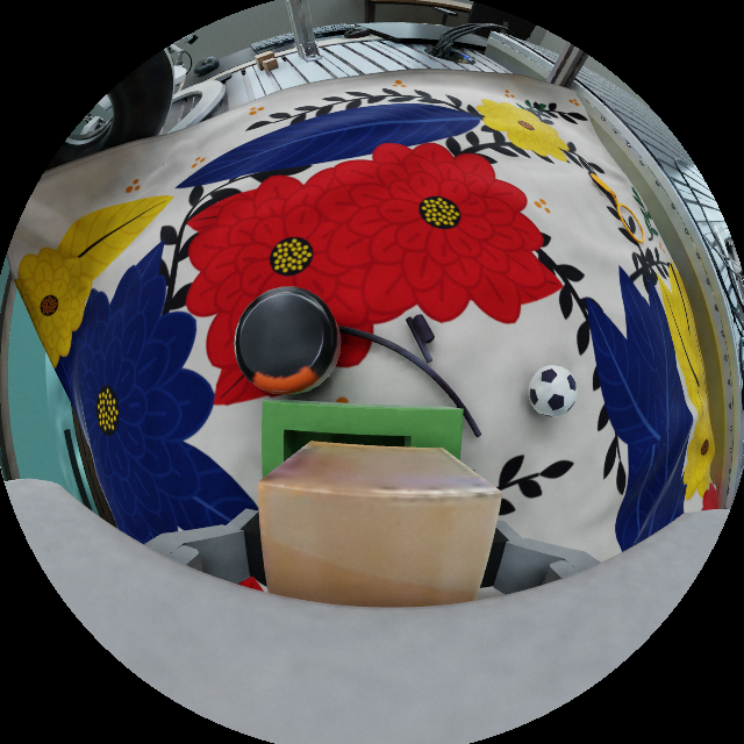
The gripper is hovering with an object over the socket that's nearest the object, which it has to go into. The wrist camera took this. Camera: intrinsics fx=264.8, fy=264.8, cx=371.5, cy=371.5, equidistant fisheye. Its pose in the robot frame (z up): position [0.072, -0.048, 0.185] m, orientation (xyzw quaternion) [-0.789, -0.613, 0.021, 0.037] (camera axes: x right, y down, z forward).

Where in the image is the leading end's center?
(373, 507)
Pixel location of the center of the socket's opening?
(344, 494)
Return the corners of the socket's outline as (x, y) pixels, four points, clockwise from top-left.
(283, 429), (411, 435), (403, 547), (287, 539)
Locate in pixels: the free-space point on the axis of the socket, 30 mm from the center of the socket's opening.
(338, 521)
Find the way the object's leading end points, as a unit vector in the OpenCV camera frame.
[0.00, 0.08, 1.00]
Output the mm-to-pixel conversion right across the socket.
2.0
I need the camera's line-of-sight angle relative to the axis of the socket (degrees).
22 degrees
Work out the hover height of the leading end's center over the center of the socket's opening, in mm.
13 mm
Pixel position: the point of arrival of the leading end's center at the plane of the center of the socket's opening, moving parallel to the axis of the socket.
(372, 496)
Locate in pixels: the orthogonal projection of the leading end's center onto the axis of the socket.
(342, 504)
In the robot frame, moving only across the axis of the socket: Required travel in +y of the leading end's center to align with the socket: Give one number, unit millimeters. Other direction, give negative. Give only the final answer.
-13
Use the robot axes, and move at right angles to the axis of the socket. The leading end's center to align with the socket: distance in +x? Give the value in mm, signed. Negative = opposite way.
-4
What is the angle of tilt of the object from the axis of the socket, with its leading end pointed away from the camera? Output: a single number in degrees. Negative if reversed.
0
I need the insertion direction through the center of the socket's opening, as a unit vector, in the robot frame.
[0.00, 0.00, -1.00]
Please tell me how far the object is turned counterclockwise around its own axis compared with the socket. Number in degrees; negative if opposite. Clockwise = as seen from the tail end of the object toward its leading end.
-1
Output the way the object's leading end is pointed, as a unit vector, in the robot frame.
[0.00, 0.01, -1.00]
